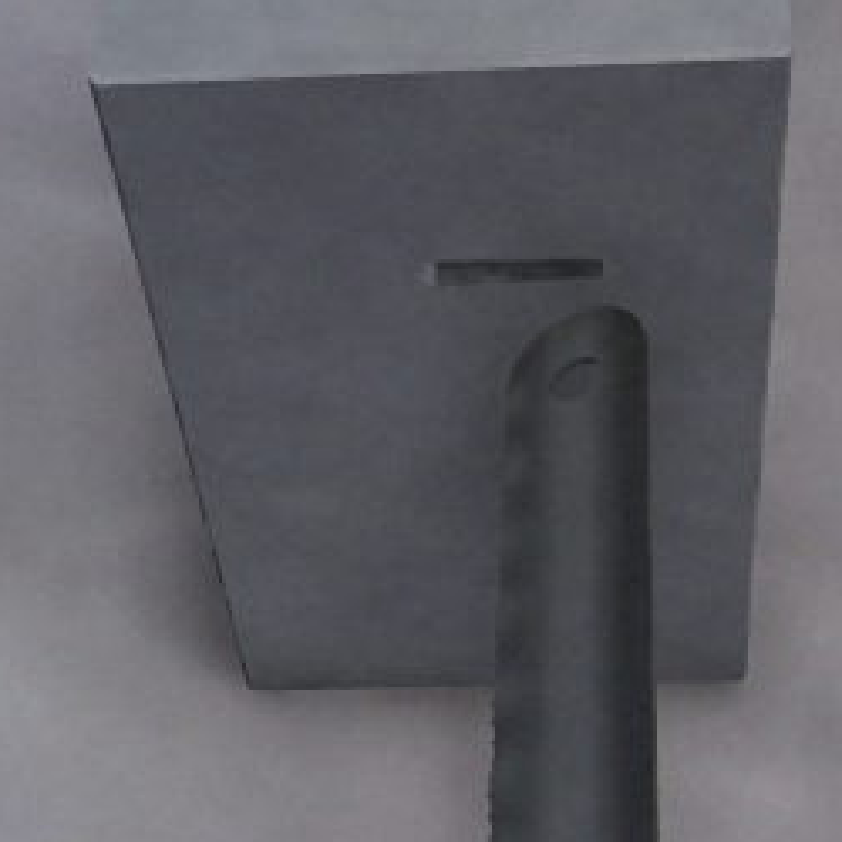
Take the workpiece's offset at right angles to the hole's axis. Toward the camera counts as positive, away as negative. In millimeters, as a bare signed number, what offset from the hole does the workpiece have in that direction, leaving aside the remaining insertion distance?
-1.8

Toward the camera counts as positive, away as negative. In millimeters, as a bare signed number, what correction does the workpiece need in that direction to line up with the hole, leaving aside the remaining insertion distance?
1.8

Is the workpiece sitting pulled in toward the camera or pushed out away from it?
Pushed out away from the camera, 1.8 mm.

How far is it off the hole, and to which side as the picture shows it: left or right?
4.0 mm to the right

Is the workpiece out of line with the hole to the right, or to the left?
right

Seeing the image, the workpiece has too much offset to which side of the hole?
The right

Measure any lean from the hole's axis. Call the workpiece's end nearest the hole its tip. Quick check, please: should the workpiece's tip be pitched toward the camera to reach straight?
Yes

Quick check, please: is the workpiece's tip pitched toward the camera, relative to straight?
No

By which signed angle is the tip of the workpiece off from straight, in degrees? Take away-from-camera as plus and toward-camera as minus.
+6°
